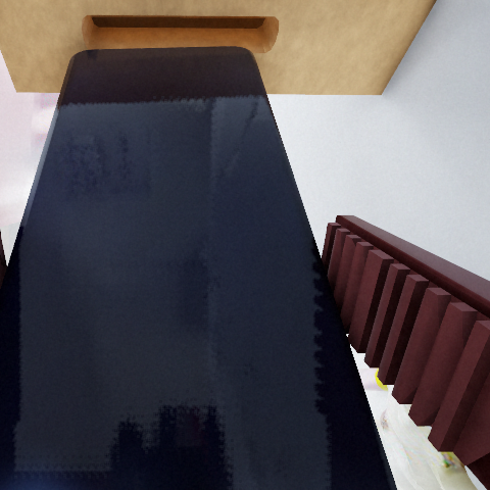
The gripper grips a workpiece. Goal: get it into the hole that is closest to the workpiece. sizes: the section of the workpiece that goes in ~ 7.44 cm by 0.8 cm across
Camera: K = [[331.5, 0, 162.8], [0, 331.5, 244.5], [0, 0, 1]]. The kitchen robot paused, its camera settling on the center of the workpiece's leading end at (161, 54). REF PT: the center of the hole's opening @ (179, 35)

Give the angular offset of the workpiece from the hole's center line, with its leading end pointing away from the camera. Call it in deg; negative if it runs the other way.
0

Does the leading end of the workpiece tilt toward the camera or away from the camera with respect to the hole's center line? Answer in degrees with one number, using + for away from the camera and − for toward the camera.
0

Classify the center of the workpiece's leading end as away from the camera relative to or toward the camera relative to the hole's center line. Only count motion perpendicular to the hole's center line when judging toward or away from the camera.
away

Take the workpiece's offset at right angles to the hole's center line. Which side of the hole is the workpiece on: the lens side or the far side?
the far side

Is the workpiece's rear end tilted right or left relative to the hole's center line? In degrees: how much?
1 deg right

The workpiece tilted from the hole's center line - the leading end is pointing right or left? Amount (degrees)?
1 deg left

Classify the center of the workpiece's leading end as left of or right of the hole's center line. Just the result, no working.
left

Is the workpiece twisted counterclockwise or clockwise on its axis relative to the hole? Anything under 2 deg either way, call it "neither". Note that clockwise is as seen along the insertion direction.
neither
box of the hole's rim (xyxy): [82, 15, 278, 53]
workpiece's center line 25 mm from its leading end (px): (161, 87)
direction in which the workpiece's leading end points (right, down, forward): [-0.01, -0.82, 0.57]
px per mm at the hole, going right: 2.4
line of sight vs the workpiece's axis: 25 deg
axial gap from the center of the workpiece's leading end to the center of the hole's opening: 5.1 mm
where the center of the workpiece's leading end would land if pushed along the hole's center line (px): (161, 48)
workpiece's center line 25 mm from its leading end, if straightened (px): (161, 88)
